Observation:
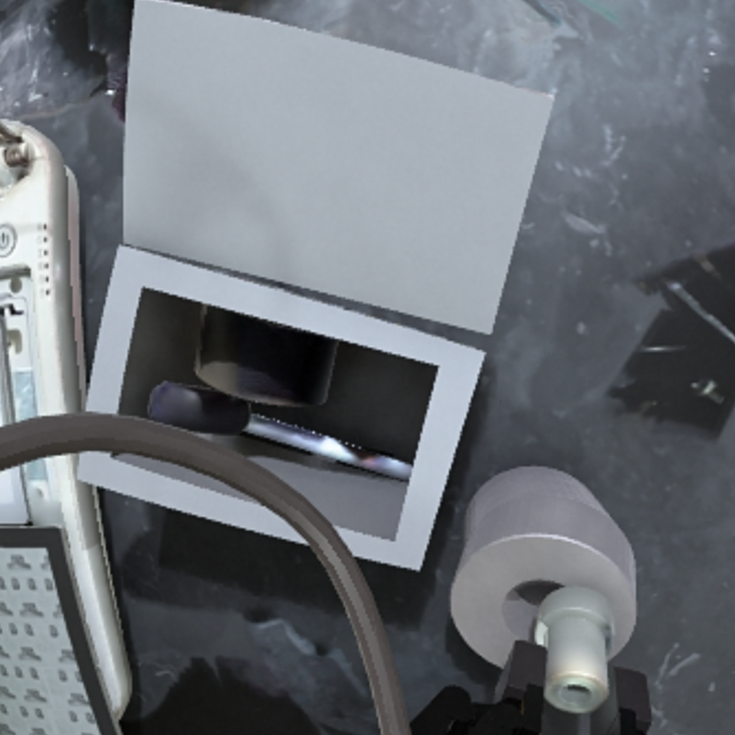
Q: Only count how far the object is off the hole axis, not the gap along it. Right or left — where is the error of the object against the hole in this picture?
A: Right
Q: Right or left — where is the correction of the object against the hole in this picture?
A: Left
